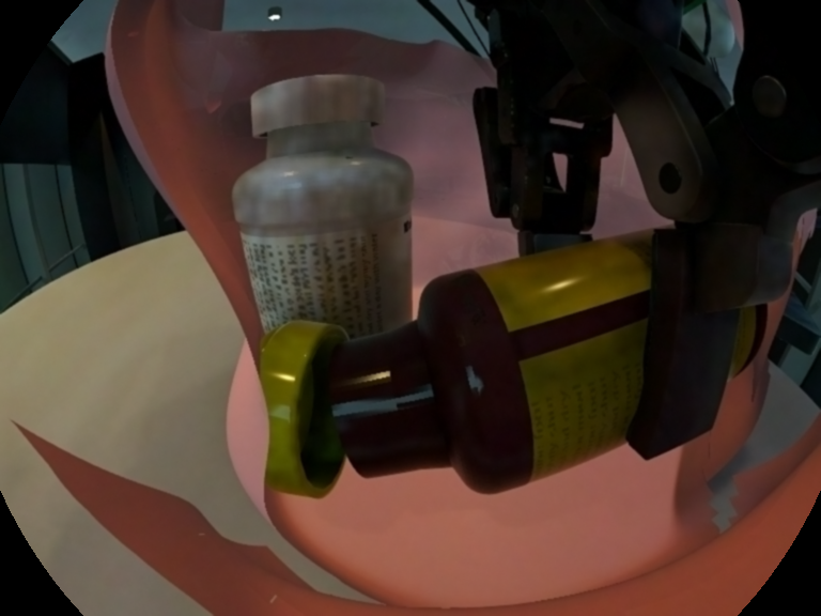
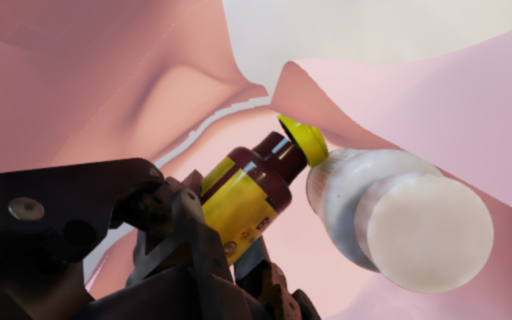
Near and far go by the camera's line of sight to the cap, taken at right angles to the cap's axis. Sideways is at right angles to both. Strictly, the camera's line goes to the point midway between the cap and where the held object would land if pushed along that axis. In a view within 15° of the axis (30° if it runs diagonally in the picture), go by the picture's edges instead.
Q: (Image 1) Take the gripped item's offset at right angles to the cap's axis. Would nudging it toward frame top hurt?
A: Yes

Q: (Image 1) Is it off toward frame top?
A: Yes

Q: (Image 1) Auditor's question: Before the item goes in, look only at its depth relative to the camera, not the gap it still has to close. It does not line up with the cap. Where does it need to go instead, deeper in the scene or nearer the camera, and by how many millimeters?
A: Nearer the camera, 1.2 mm

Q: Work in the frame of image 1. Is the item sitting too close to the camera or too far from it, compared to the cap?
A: Too far

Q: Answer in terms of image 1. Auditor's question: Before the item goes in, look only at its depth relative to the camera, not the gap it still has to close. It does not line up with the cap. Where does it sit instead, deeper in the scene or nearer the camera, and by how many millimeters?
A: Deeper in the scene, 1.2 mm

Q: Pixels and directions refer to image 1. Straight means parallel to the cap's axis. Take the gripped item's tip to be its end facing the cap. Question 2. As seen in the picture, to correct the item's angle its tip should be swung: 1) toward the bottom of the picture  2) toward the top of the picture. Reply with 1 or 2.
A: 2

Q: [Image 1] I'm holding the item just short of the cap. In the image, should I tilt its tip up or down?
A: Up

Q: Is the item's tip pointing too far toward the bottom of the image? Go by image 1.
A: Yes
